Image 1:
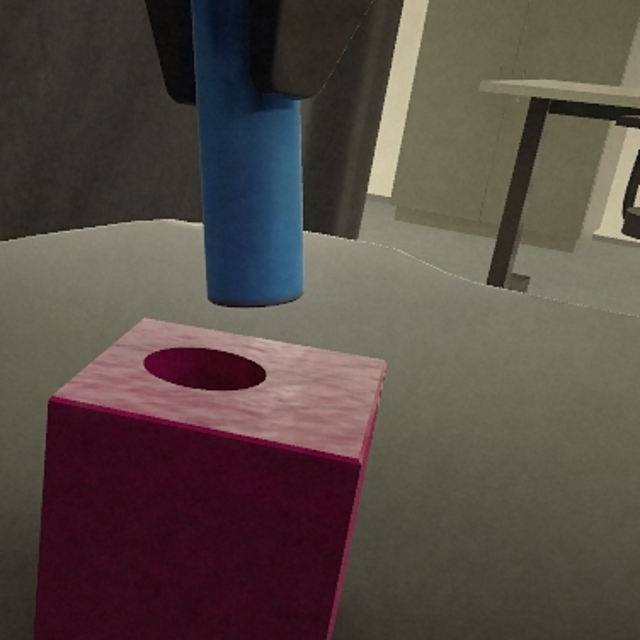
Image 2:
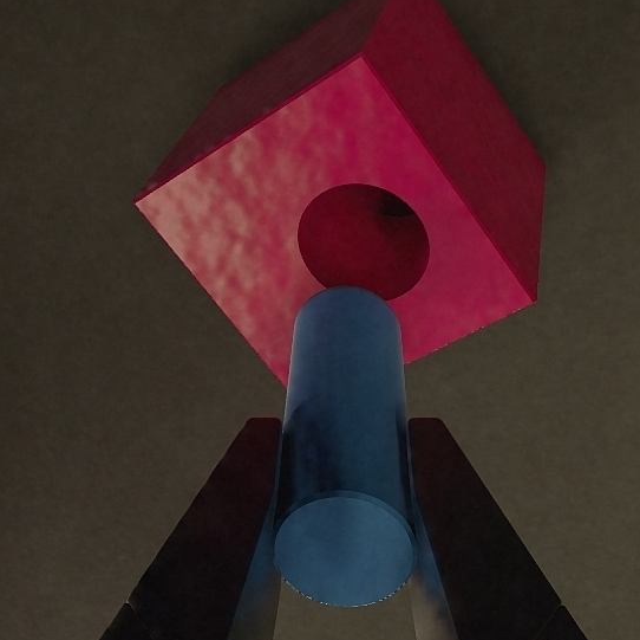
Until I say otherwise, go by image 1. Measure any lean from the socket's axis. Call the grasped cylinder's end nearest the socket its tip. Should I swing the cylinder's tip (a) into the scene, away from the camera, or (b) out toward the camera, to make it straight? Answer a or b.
a
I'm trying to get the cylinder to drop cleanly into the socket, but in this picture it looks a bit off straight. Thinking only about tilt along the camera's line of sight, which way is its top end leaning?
Away from the camera
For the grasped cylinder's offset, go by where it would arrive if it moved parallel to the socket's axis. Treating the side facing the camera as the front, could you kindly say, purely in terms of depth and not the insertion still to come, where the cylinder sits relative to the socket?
Behind it
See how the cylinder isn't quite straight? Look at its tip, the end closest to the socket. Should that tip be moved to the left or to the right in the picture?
Left
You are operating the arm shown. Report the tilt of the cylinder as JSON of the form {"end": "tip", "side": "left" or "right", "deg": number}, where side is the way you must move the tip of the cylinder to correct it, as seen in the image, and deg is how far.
{"end": "tip", "side": "left", "deg": 10.0}
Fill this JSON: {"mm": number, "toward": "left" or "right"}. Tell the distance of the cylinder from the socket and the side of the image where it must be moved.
{"mm": 7, "toward": "left"}
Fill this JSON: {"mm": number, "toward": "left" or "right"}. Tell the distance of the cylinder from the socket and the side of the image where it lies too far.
{"mm": 7, "toward": "right"}
